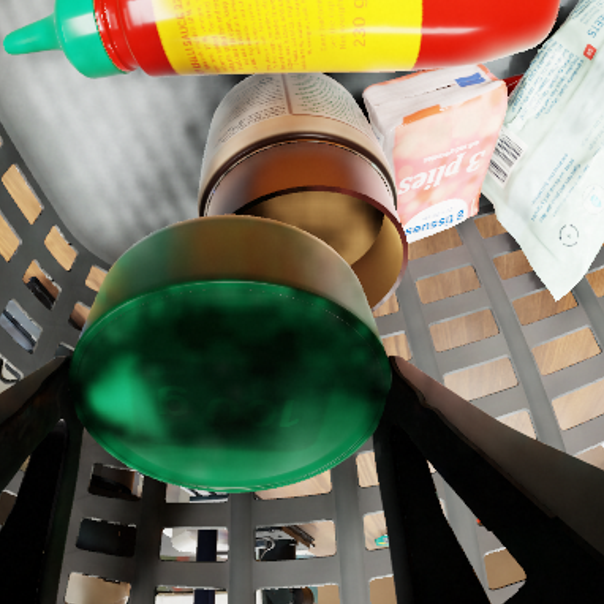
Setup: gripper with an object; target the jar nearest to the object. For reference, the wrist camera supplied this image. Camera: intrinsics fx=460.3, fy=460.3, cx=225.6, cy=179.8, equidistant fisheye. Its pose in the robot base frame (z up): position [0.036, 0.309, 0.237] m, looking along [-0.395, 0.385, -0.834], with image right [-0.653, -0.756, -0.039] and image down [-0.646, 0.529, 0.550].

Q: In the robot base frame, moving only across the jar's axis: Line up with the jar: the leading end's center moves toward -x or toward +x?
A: -x

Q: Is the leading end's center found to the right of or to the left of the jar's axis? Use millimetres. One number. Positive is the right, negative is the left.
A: -20.5

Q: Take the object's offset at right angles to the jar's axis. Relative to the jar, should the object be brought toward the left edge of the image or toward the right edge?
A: It should be brought toward the right edge.

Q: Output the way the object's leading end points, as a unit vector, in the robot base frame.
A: [-0.15, 0.15, -0.98]

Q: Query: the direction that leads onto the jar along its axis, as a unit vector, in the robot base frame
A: [0.00, 0.00, -1.00]

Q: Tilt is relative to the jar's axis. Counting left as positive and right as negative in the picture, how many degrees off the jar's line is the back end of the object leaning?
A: -2°

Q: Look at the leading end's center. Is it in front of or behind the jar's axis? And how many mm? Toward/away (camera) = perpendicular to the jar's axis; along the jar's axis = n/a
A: 2.0 mm in front

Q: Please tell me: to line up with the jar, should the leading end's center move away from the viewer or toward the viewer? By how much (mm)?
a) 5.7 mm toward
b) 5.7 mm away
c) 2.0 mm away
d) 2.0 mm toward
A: c

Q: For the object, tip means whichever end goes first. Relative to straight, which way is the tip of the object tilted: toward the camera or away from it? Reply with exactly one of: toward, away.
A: away

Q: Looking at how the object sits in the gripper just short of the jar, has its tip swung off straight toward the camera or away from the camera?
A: Its tip has swung 12° away from the camera.

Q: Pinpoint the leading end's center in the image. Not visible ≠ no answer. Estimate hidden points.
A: (231, 339)

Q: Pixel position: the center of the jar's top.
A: (306, 272)

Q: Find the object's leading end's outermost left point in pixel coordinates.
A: (98, 341)

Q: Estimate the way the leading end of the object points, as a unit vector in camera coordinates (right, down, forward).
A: [0.02, -0.36, 0.93]

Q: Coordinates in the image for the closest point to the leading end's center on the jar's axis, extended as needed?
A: (315, 339)

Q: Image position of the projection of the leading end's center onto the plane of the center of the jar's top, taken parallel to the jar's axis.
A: (233, 271)

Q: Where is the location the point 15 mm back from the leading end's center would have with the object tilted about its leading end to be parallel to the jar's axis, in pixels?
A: (228, 391)

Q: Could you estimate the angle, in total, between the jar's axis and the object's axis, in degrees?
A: 12
